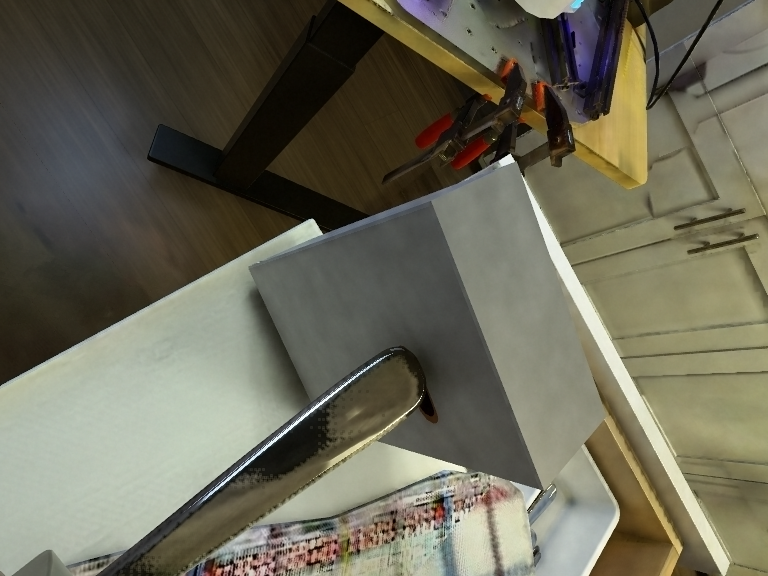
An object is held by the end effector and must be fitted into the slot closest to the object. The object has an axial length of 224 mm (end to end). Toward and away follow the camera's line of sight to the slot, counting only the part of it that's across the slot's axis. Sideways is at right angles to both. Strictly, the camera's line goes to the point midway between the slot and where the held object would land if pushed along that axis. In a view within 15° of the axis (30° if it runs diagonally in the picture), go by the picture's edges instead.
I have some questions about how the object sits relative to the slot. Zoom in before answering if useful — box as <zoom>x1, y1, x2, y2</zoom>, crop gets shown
<zoom>130, 230, 470, 570</zoom>
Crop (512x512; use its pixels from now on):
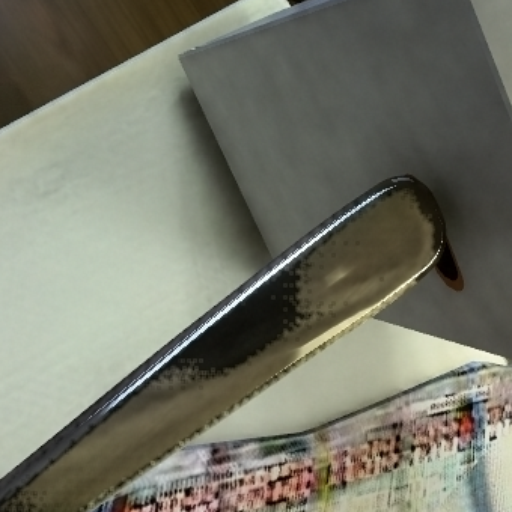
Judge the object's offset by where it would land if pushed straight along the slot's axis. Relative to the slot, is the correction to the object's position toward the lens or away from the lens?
Away from the lens
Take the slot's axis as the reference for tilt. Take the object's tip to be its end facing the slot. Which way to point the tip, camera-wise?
Away from the camera.
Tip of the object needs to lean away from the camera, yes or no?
Yes
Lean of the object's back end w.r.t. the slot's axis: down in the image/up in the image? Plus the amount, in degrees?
Down, 0.1 deg
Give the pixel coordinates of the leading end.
[436, 204]
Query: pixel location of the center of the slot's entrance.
[431, 233]
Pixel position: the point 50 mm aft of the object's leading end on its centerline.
[198, 380]
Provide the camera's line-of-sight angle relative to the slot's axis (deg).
59.2 deg
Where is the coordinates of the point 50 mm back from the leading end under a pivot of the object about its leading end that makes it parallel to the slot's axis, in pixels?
[201, 376]
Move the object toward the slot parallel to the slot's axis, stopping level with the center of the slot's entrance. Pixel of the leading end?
[440, 201]
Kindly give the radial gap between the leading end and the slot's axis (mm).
10 mm
